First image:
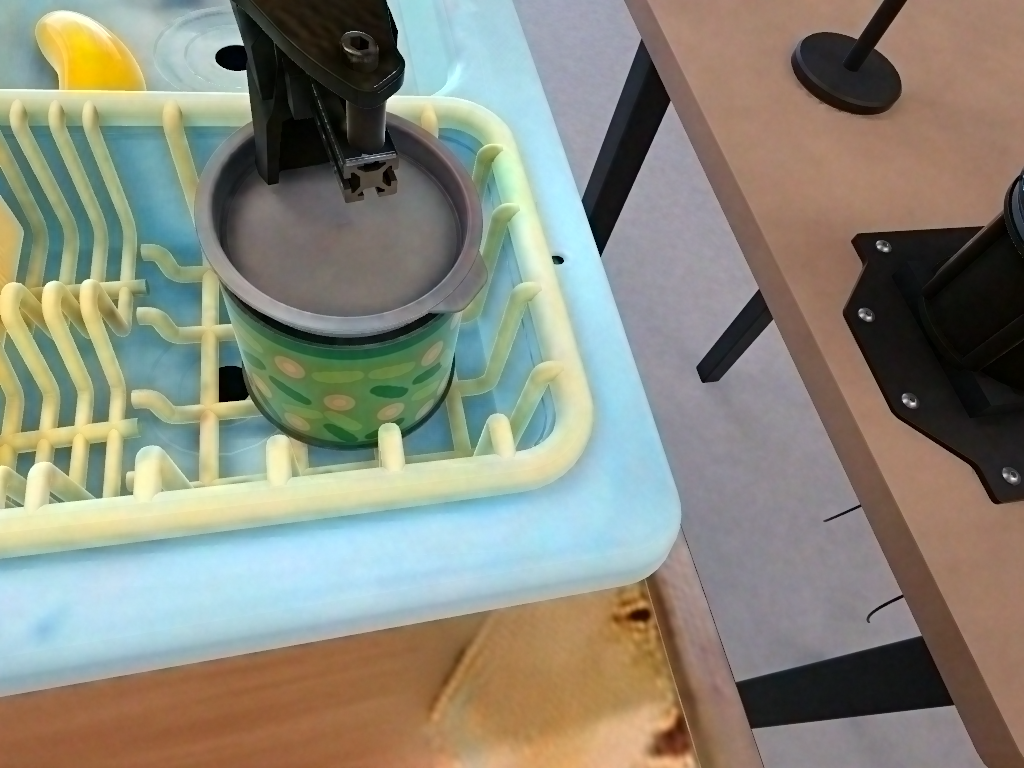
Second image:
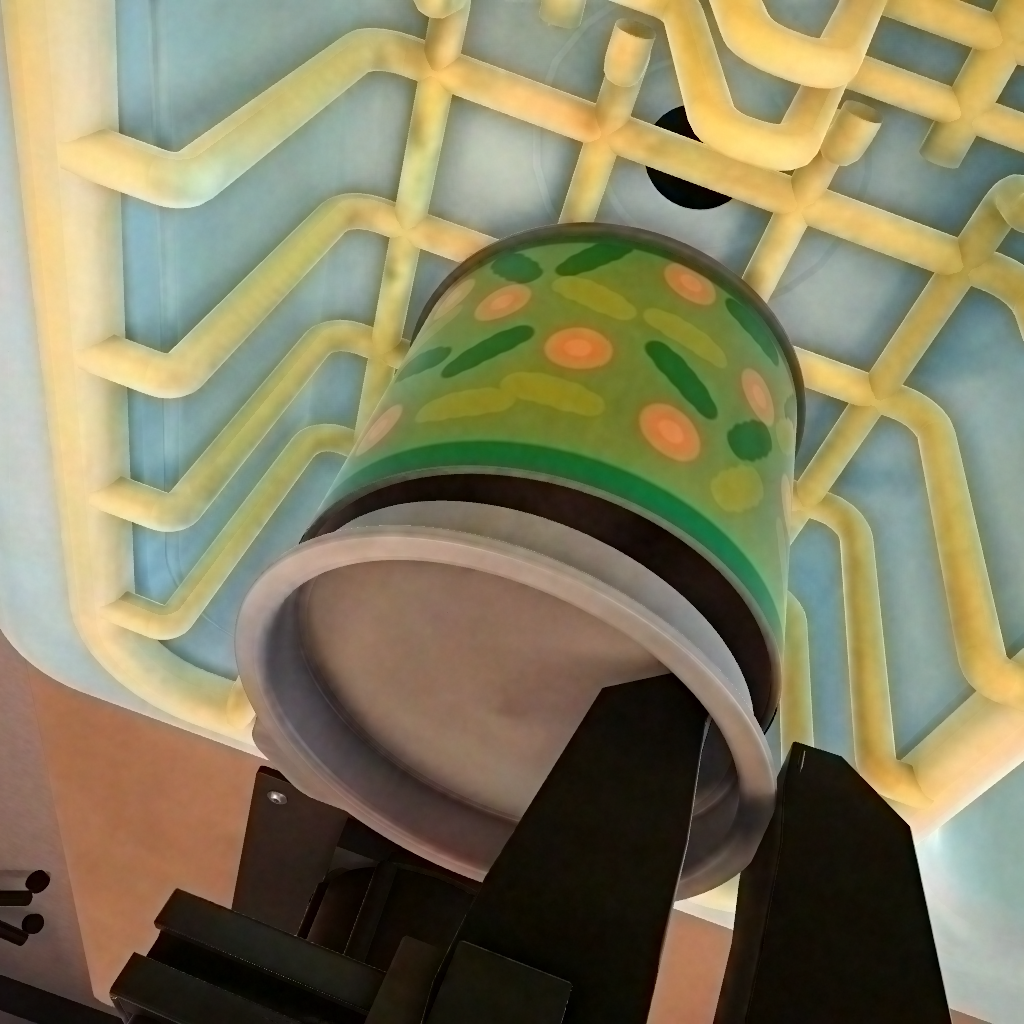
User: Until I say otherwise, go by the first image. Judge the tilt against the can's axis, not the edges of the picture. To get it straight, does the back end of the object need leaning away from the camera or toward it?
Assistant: Away from the camera
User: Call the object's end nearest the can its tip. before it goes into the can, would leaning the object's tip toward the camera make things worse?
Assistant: no
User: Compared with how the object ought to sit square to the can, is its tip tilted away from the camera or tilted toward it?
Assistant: Away from the camera
